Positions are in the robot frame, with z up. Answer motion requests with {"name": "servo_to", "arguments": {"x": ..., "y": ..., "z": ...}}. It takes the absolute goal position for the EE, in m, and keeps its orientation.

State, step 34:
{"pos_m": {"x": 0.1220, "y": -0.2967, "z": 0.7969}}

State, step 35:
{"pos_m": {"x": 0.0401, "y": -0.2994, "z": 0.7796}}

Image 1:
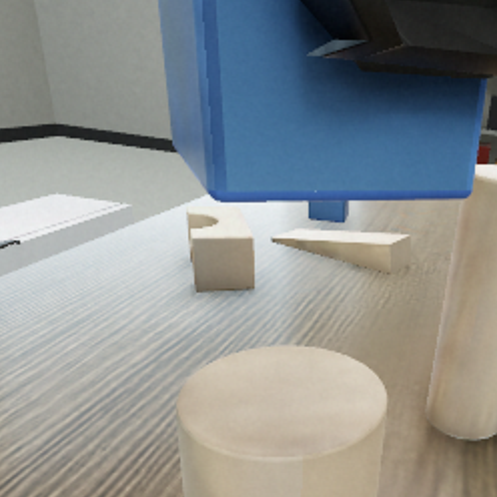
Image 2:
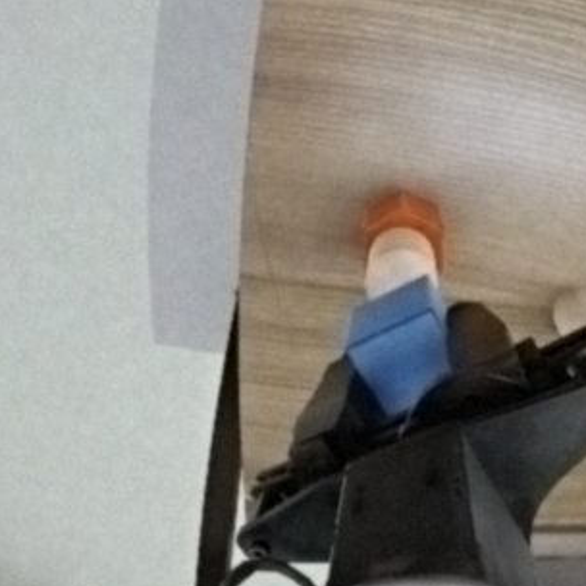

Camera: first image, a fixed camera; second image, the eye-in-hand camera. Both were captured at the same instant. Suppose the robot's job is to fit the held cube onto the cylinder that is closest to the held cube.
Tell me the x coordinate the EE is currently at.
0.0401
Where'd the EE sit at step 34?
{"x": 0.1220, "y": -0.2967, "z": 0.7969}
